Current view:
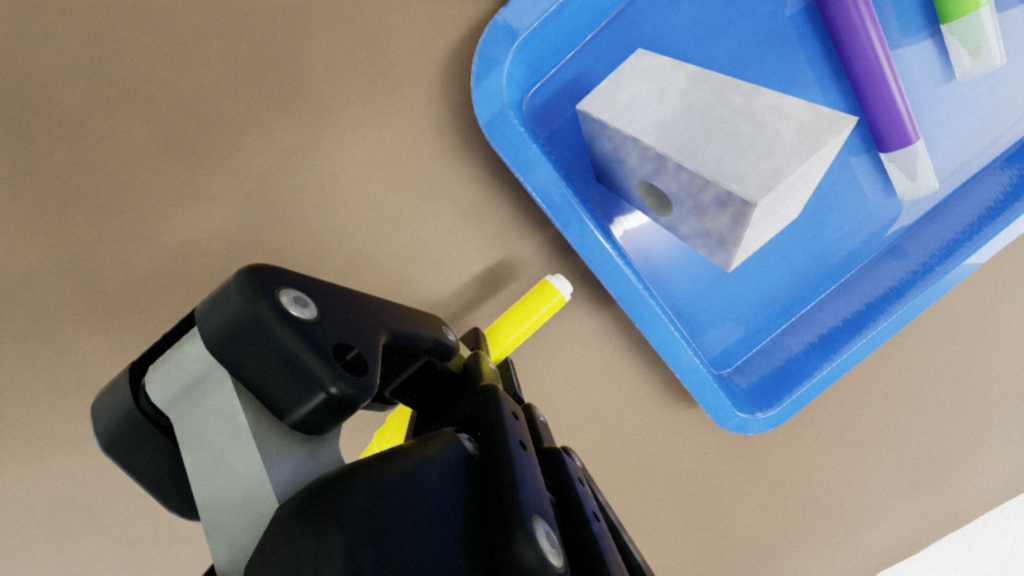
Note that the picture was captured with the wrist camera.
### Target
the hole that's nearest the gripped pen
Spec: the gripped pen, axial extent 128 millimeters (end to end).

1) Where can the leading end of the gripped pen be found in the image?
(566, 281)
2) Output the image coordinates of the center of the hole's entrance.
(654, 199)
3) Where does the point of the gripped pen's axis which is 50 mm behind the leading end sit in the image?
(483, 354)
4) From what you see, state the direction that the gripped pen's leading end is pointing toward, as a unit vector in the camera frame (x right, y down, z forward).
[0.75, -0.66, 0.05]
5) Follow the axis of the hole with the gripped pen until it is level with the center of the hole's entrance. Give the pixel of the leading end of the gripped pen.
(650, 208)
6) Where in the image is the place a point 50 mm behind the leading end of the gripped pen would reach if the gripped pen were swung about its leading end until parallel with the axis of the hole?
(484, 351)
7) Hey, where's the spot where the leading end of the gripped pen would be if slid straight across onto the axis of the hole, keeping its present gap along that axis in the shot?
(564, 276)
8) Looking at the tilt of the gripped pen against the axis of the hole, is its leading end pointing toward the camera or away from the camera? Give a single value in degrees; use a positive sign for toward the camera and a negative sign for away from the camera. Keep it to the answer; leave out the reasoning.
-7
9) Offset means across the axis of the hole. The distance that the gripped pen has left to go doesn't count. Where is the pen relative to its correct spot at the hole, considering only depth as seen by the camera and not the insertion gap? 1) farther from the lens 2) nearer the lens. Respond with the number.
1
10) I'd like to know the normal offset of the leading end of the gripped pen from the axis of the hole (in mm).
9.3 mm
